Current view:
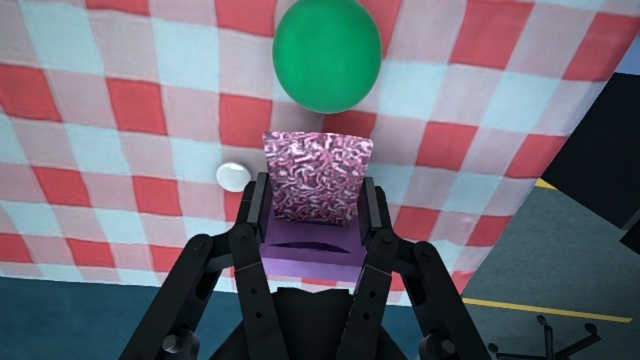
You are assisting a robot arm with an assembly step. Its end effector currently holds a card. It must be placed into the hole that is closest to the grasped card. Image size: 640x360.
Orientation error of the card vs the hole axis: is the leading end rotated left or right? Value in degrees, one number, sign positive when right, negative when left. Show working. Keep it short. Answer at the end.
Leading end at [312, 222]
50 mm back along its center line: [315, 180]
If it were straight, that would be at [316, 180]
The difference has a component of 0.9 px left
At about 1.63 px/mm, that's 0.9 / 1.63 = 0.6 mm
Its tail end leans asin(0.6 / 50) = 1° that way, so its leading end points right
So: 1
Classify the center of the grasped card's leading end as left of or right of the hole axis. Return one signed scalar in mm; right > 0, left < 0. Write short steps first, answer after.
Leading end at [312, 222], hole at [312, 220]
Gap along the axis ≈ 1.4 mm
Pushed straight in, it lands at [312, 223]
Its miss has a component of 0.6 px right
Scale that way ≈ 1.3 px/mm
Offset = 0.6 / 1.3 = 0.5 mm
So: 0.5
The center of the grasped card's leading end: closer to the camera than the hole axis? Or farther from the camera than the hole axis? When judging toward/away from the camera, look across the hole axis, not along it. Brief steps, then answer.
Leading end at [312, 222], hole at [312, 220]
Gap along the axis ≈ 1.4 mm
Pushed straight in, it lands at [312, 223]
Its miss has a component of 3.0 px closer to the camera
Scale that way ≈ 1.13 px/mm
Offset = 3.0 / 1.13 = 2.7 mm
So: closer
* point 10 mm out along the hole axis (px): [313, 213]
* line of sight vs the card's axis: 31 deg
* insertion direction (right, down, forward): [-0.06, 0.64, 0.76]
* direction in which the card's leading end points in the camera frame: [-0.05, 0.64, 0.77]
